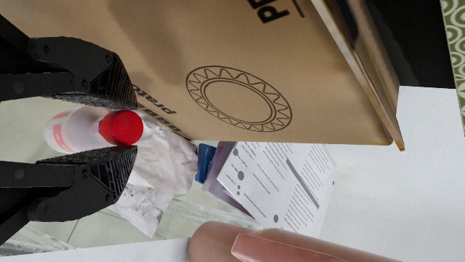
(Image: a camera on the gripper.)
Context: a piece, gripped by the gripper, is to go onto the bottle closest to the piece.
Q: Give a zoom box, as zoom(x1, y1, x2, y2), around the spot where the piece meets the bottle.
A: zoom(50, 60, 150, 160)
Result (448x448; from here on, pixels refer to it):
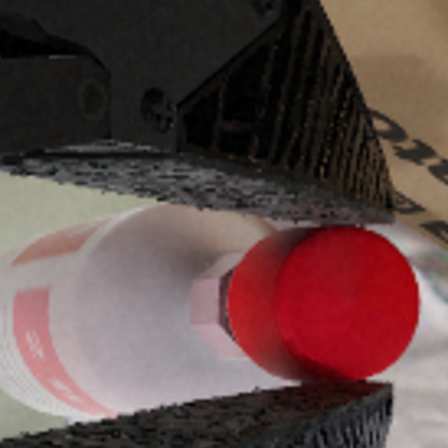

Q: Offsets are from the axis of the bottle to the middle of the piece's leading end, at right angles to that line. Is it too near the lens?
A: Yes

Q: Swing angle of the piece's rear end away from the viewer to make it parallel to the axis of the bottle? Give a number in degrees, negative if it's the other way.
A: -4

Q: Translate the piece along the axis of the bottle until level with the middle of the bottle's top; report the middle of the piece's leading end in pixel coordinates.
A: (254, 308)

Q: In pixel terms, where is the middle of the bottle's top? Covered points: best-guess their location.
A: (274, 303)

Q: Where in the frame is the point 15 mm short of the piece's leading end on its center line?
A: (353, 303)

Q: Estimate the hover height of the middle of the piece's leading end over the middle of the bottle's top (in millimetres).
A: 17.1 mm

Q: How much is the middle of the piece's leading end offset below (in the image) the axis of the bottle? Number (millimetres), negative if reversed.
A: 0.5

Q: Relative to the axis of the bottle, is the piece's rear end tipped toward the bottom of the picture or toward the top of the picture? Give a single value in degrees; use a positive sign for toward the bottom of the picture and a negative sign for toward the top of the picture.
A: 1

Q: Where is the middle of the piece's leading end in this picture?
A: (301, 304)

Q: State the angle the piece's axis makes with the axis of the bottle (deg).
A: 4°
